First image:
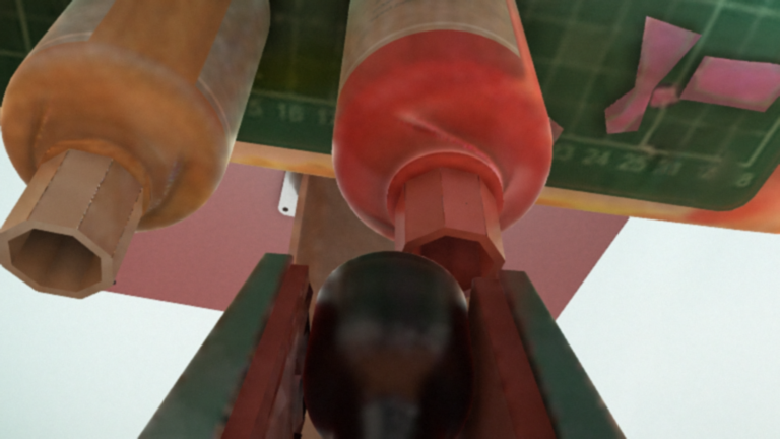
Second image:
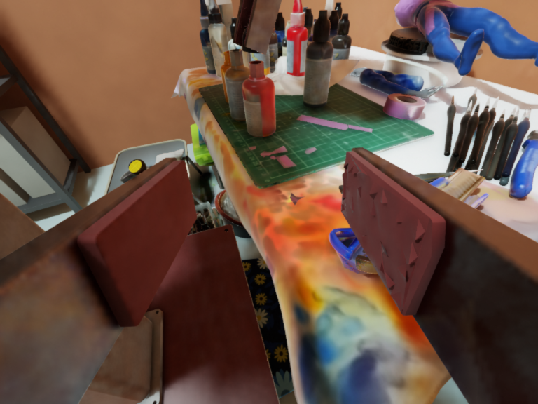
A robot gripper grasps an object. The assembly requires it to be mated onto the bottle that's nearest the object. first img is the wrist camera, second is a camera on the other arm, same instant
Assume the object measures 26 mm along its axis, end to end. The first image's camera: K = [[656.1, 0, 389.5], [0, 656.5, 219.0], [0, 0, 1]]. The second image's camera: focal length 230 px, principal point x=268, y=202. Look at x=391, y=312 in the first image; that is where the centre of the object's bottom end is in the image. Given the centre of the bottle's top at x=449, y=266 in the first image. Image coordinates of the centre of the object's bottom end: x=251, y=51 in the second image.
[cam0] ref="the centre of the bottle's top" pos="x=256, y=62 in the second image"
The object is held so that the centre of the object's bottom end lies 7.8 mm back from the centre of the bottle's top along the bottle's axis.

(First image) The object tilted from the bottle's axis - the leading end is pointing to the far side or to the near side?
Far side
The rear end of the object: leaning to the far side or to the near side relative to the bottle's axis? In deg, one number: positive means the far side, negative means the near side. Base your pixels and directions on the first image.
-12.3
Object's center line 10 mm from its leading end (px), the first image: x=389, y=368
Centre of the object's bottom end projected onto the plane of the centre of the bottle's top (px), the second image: x=252, y=60
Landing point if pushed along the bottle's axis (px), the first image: x=391, y=266
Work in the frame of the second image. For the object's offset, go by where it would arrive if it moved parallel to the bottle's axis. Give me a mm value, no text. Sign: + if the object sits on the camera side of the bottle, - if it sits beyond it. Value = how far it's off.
-6.8
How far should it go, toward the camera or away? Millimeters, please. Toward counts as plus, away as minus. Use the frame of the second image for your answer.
+6.8 mm
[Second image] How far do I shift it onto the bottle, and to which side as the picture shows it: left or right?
3.9 mm to the right
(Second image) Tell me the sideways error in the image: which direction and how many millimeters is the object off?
Left, 3.9 mm
